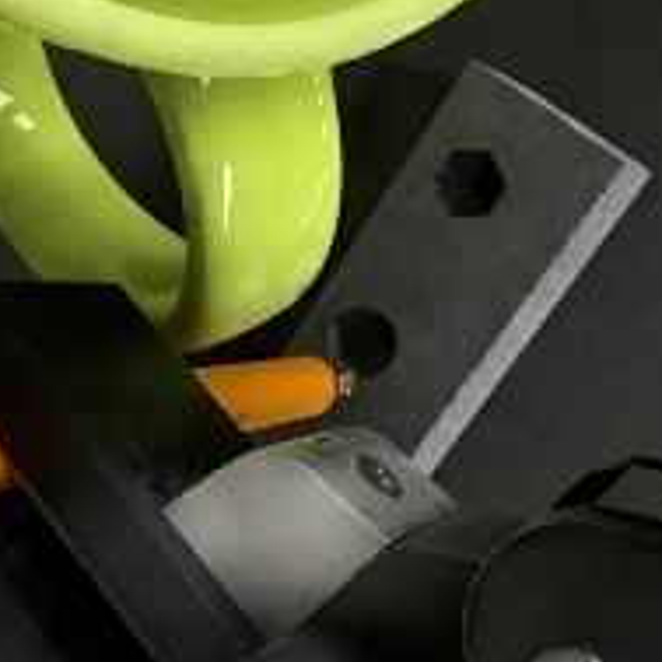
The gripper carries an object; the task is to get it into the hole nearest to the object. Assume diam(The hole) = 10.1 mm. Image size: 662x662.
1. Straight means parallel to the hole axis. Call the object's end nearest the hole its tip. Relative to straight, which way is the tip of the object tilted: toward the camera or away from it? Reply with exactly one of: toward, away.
toward

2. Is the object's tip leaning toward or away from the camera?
It's leaning toward the camera.

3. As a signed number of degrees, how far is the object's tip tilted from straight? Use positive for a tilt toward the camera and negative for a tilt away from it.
+3°

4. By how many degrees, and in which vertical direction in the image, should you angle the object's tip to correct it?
5° up

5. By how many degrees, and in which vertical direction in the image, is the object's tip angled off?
5° down

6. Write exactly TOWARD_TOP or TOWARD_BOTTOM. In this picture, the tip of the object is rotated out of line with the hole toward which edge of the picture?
TOWARD_BOTTOM

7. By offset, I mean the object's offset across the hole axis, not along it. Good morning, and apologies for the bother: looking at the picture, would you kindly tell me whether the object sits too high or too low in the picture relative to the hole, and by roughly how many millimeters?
Too low, by 4 mm

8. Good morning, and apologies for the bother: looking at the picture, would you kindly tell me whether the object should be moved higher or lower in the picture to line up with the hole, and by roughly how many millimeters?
Higher, by 4 mm

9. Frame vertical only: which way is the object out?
Toward the bottom

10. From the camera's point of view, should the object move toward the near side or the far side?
Toward the near side.

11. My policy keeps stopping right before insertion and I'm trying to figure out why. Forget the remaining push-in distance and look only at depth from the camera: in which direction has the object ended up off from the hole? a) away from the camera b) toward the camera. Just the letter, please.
a
